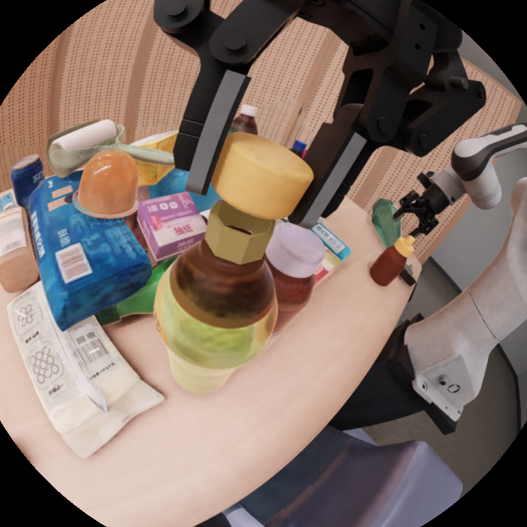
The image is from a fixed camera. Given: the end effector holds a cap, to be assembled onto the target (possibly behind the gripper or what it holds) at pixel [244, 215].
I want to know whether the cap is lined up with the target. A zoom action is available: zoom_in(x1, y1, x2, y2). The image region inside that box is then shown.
zoom_in(170, 130, 330, 290)
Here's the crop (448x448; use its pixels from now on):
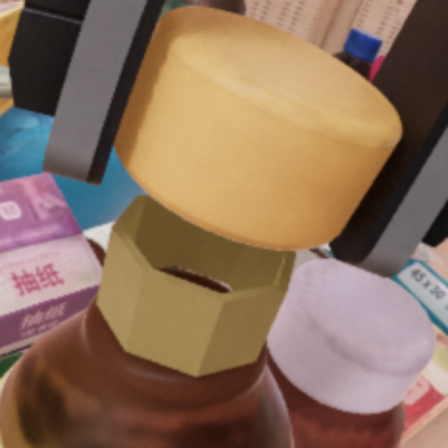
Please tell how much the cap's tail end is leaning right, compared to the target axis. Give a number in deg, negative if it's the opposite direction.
7
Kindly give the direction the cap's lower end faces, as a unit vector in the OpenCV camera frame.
[-0.42, 0.61, 0.67]
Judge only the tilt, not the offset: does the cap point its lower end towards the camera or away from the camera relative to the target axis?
Away
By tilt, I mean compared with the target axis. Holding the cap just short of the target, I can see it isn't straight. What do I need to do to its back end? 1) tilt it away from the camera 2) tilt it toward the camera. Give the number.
1
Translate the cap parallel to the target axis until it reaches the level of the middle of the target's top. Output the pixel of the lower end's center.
(208, 238)
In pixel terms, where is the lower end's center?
(230, 172)
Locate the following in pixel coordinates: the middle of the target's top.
(208, 239)
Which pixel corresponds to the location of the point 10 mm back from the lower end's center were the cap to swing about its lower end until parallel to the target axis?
(255, 101)
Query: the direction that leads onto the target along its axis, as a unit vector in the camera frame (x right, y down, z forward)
[-0.32, 0.68, 0.66]
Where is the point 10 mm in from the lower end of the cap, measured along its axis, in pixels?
(264, 105)
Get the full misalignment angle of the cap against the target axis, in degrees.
7
